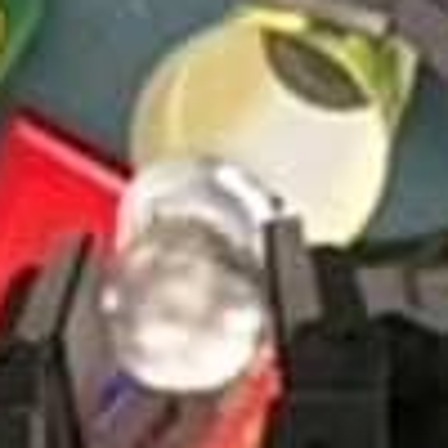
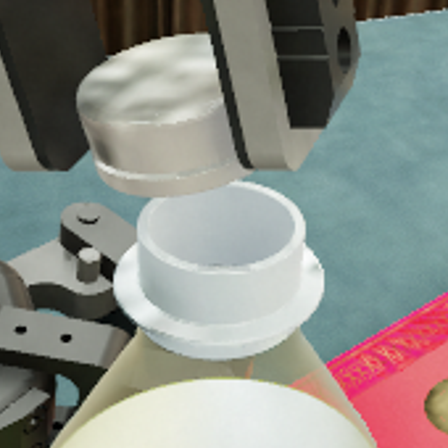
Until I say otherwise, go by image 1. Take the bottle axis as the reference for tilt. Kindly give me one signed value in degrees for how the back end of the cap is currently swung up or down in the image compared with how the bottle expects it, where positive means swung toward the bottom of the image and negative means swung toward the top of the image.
-3°

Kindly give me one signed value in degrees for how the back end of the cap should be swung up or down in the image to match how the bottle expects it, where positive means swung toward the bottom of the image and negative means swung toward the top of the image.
+3°

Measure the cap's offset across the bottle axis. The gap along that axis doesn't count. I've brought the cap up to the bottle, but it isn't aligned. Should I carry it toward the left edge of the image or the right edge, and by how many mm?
The left edge, 5 mm

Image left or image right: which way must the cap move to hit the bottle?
Image left

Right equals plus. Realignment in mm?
-5 mm

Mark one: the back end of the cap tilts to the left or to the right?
right

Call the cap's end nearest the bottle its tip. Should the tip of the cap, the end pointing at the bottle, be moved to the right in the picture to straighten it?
Yes

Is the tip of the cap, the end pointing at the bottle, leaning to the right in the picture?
No
